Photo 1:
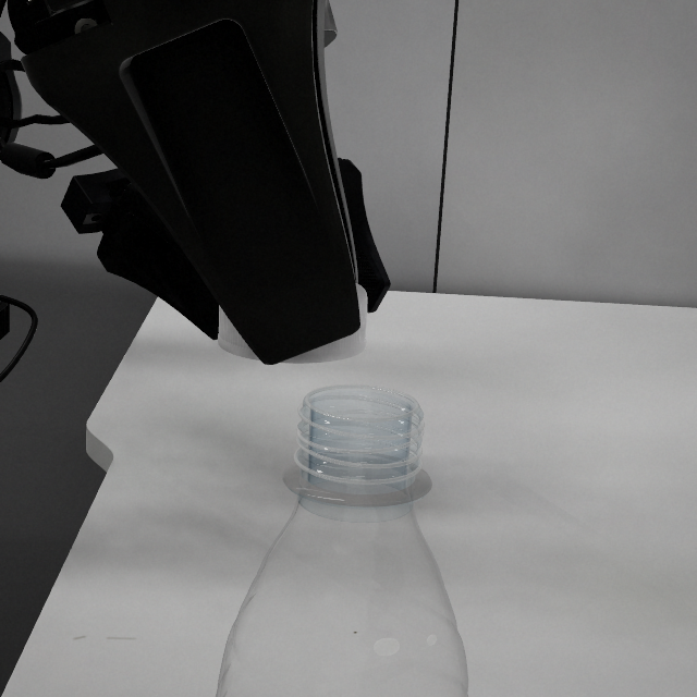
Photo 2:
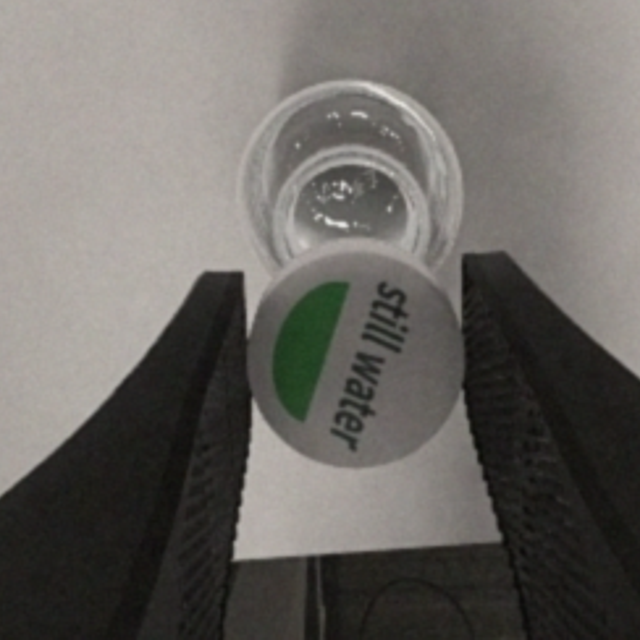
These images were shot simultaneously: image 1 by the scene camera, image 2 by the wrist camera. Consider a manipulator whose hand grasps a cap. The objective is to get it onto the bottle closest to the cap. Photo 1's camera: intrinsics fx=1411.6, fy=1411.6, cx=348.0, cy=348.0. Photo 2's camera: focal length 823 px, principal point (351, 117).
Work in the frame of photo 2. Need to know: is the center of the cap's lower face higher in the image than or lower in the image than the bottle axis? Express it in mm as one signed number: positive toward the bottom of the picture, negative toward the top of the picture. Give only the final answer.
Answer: 15.4
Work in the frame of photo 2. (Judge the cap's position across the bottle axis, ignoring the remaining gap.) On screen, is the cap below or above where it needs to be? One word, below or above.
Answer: below
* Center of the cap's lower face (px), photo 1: (292, 343)
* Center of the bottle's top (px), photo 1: (362, 400)
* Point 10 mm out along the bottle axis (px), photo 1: (364, 355)
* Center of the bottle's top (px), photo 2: (351, 228)
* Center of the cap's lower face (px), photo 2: (355, 338)
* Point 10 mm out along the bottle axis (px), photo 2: (352, 236)
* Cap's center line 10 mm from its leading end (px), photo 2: (355, 358)
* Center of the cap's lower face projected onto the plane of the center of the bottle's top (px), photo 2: (354, 320)
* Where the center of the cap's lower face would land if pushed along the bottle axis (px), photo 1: (289, 395)
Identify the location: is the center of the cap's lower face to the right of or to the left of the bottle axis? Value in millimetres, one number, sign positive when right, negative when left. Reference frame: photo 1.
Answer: -15.4
